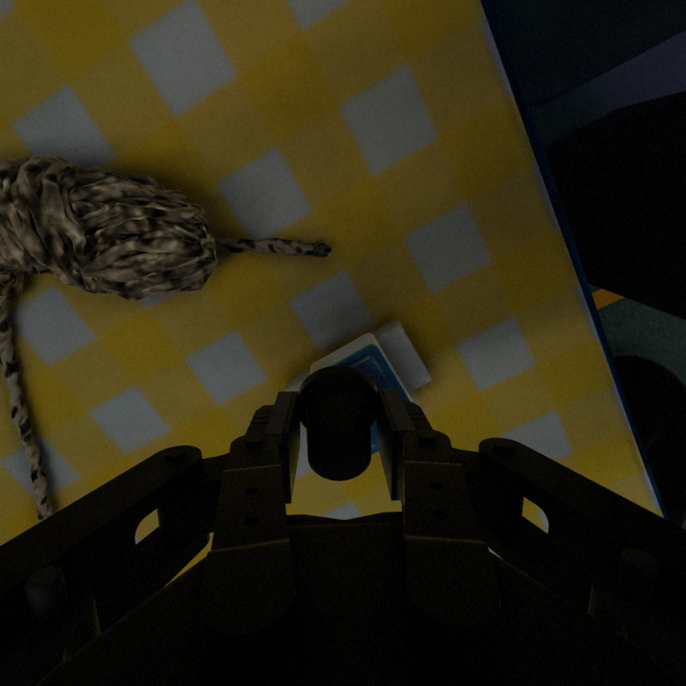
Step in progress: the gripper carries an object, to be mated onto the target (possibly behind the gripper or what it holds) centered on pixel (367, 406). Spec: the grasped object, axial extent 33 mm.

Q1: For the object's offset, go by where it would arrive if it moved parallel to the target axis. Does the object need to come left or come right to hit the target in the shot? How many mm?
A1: Right, 11.0 mm
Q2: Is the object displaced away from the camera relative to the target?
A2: No
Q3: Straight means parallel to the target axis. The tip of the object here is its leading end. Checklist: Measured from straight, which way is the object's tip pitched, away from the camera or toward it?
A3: The tip is pitched 9.9° toward the camera.
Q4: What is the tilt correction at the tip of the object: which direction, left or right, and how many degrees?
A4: Left, 1.5°
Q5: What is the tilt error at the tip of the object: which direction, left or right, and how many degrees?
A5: Right, 1.5°
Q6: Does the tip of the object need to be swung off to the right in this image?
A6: No.
